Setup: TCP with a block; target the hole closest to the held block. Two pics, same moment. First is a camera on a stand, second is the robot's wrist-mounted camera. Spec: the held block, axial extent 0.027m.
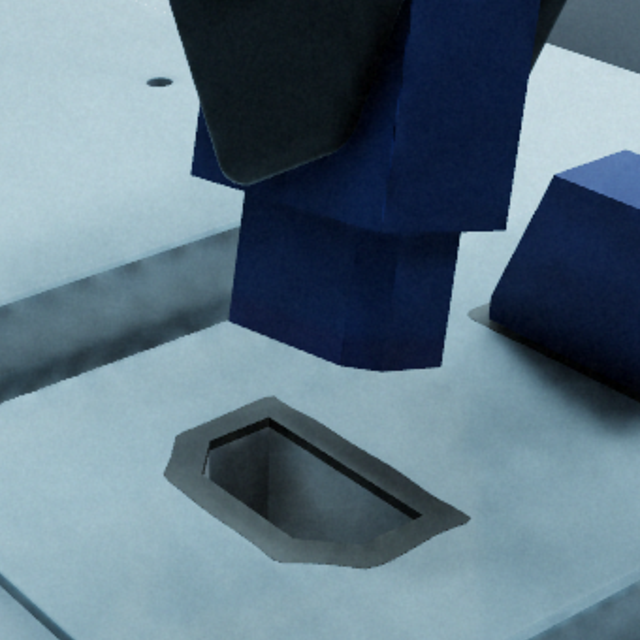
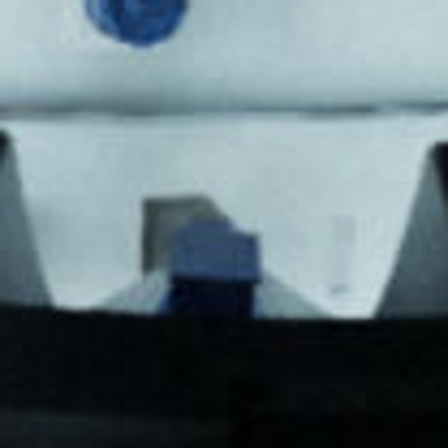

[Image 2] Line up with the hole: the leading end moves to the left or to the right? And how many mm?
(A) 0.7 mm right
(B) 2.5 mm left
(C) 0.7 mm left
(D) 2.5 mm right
C
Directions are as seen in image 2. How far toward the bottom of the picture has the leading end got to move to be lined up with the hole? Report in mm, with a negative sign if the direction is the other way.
3.5
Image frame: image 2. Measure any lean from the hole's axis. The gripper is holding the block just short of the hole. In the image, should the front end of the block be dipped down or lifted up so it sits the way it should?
down
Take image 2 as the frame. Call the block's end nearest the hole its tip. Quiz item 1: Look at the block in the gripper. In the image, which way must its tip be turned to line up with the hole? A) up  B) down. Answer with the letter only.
B
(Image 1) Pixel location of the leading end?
[322, 340]
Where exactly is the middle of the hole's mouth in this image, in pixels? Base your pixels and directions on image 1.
[295, 484]
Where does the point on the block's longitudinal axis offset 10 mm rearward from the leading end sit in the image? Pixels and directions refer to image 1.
[341, 208]
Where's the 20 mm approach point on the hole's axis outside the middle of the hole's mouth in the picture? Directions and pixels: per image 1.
[299, 256]
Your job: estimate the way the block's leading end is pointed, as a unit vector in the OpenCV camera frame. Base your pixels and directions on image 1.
[-0.11, 0.98, 0.19]
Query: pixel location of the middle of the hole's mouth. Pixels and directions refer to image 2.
[187, 263]
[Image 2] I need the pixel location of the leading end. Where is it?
[213, 267]
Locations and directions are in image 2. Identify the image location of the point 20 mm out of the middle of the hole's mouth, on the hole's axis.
[217, 300]
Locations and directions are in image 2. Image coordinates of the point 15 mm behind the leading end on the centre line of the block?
[212, 309]
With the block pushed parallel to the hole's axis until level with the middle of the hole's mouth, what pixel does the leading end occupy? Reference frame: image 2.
[191, 243]
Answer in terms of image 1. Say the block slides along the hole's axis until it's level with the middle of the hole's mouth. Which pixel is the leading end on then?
[318, 507]
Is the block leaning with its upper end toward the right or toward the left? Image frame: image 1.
Its upper end is leaning toward the right.
